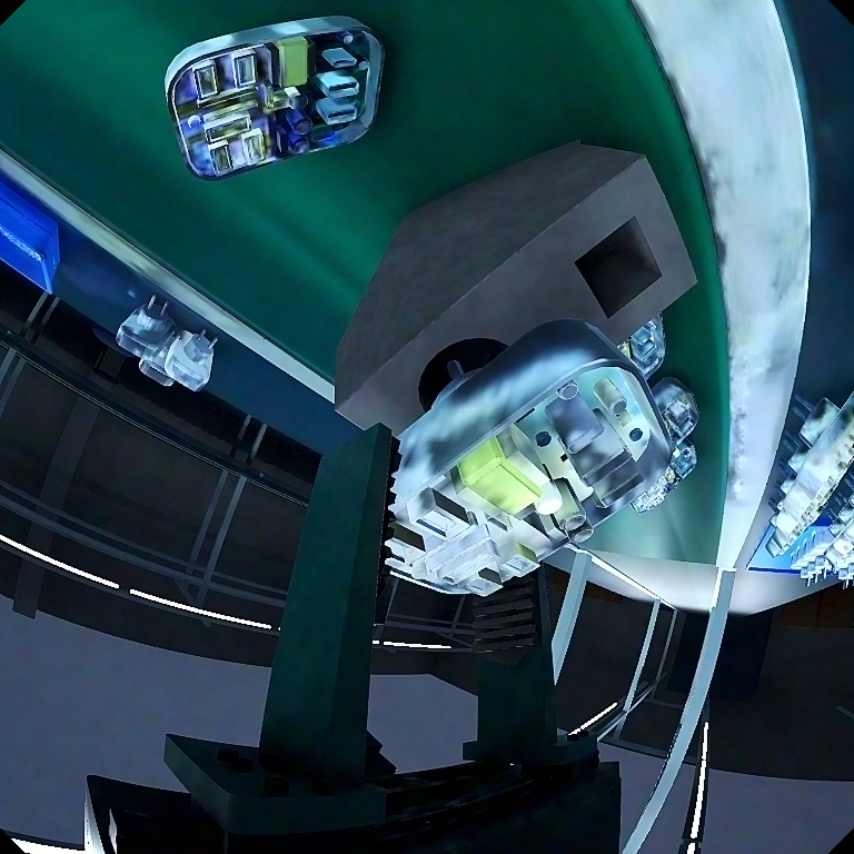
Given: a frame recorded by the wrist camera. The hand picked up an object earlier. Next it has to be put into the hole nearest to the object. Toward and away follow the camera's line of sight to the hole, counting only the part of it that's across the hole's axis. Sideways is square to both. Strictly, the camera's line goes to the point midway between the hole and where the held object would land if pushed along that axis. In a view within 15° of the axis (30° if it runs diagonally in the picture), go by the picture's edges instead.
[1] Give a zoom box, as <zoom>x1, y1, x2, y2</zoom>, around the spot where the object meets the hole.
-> <zoom>320, 250, 650, 580</zoom>
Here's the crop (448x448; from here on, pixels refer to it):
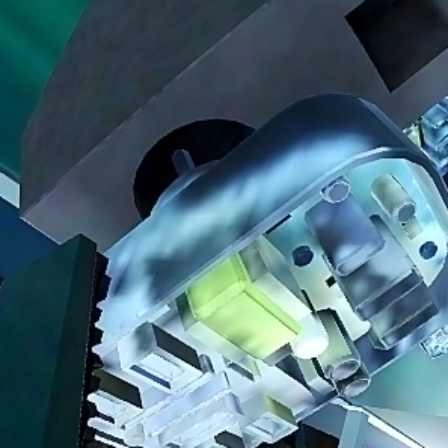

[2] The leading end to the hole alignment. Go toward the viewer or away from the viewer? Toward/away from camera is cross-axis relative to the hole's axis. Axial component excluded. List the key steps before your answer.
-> Leading end at (201, 175), hole at (206, 184)
Gap along the axis ≈ 1.1 mm
Pushed straight in, it lands at (200, 173)
Its miss has a component of 13.0 px toward the viewer
Scale that way ≈ 2.98 px/mm
Offset = 13.0 / 2.98 = 4.4 mm
Answer: Away

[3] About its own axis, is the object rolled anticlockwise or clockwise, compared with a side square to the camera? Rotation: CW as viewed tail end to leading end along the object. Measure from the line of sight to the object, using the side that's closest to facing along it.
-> Anticlockwise

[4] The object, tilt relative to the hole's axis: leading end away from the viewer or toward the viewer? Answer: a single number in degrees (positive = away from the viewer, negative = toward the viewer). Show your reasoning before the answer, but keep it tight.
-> Leading end at (201, 175)
50 mm back along its center line: (264, 317)
If it were straight, that would be at (262, 317)
The difference has a component of 0.1 px away from the viewer
At about 3.04 px/mm, that's 0.1 / 3.04 = 0.0 mm
Its tail end leans asin(0.0 / 50) = 0° that way
Answer: 0
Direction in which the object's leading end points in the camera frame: [-0.17, -0.64, 0.75]
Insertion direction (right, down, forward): [-0.16, -0.64, 0.75]
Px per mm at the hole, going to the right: 3.7
